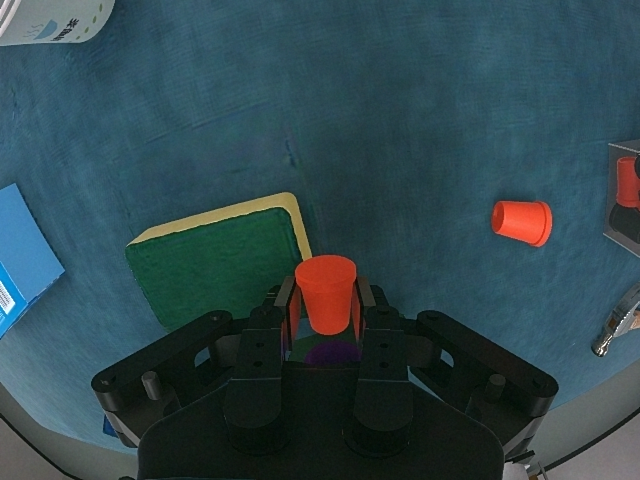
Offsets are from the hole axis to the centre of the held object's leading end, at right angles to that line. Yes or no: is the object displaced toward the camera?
No
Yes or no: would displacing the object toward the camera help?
Yes
